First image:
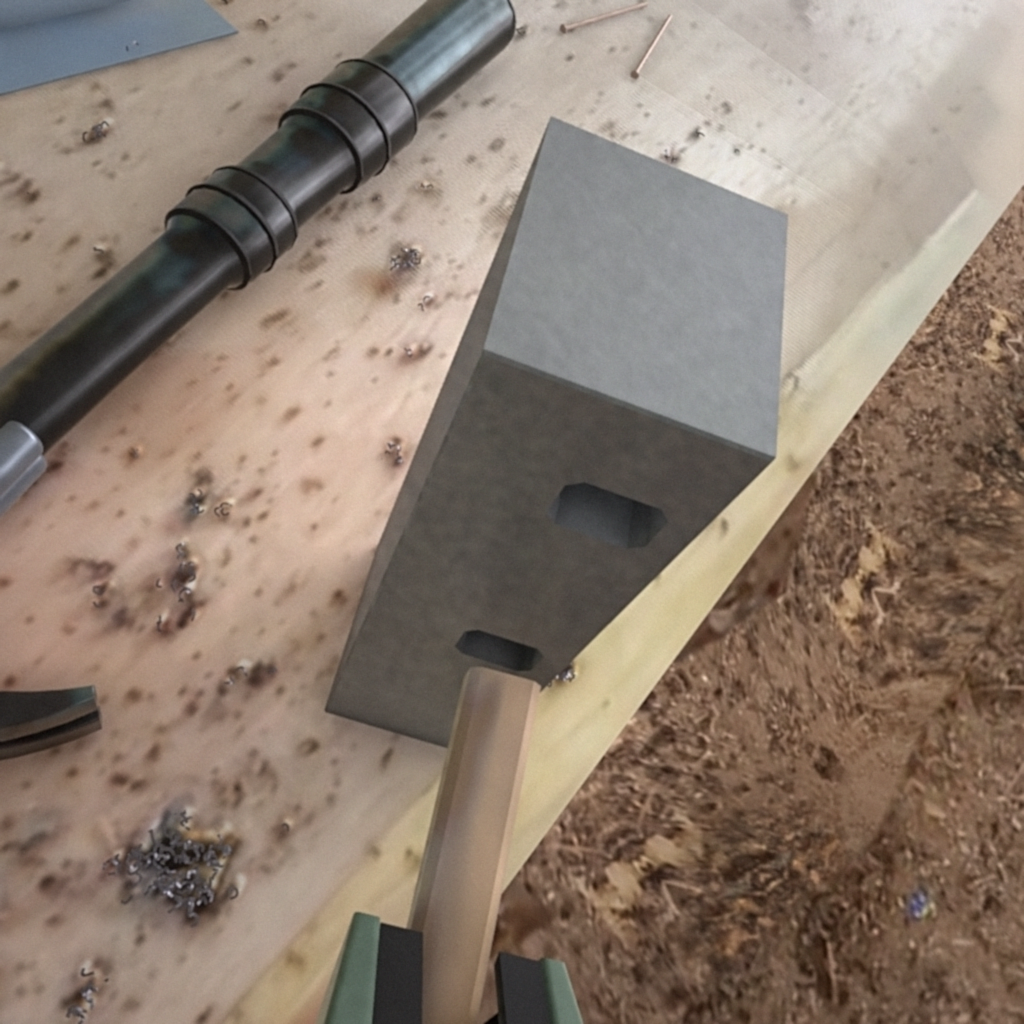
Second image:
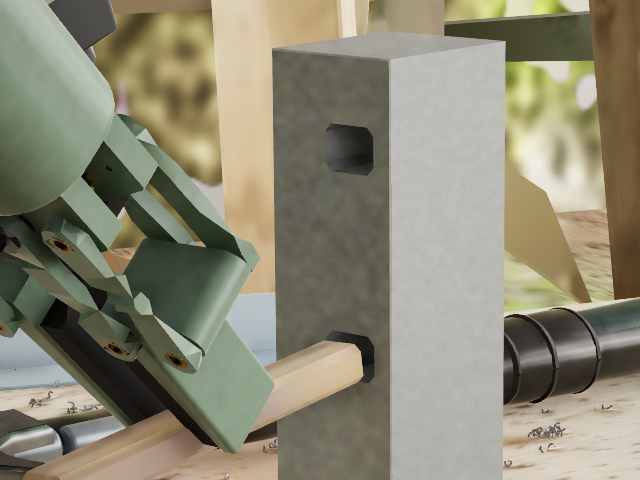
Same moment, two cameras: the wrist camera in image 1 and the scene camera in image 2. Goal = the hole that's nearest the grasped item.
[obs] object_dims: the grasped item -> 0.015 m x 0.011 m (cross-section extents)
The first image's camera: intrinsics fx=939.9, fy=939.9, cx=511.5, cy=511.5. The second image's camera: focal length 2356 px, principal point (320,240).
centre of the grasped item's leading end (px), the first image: (502,681)
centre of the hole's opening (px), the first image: (498,651)
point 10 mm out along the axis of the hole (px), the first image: (489,694)
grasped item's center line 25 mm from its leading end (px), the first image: (476,802)
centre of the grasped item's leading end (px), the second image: (341,361)
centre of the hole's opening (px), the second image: (350,356)
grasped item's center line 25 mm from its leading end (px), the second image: (283,387)
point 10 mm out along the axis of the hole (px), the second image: (327,363)
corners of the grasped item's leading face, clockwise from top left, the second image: (318,339), (359,344), (364,382), (322,377)
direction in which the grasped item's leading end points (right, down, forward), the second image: [0.63, -0.25, 0.74]
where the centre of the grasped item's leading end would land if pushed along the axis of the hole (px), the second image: (355,356)
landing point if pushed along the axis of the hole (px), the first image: (508,653)
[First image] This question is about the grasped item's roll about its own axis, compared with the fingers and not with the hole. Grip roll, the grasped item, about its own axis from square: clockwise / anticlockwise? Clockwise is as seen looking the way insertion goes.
anticlockwise
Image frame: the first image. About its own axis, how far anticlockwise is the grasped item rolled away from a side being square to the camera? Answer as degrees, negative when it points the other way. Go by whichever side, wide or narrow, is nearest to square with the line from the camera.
-9
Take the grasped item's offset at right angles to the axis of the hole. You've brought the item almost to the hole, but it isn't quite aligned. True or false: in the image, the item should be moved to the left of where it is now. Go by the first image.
True
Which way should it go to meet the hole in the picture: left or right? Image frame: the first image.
Left
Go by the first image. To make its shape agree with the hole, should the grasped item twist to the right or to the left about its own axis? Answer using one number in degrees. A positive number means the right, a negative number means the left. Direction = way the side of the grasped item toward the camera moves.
3
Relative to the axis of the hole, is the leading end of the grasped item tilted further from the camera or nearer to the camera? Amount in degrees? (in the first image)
nearer, 5°
